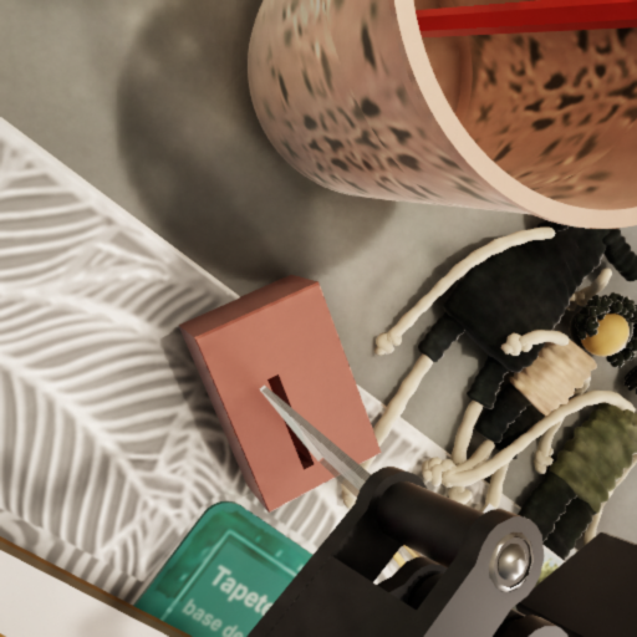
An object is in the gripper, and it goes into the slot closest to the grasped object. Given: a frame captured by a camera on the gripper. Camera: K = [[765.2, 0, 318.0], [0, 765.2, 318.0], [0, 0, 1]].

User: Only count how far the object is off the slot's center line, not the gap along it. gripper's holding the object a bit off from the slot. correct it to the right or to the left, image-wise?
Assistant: to the right
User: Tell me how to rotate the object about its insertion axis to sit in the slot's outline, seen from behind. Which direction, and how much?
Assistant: Clockwise, 16 degrees
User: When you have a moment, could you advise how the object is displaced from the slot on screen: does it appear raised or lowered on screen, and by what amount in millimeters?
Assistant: Raised, 1.3 mm
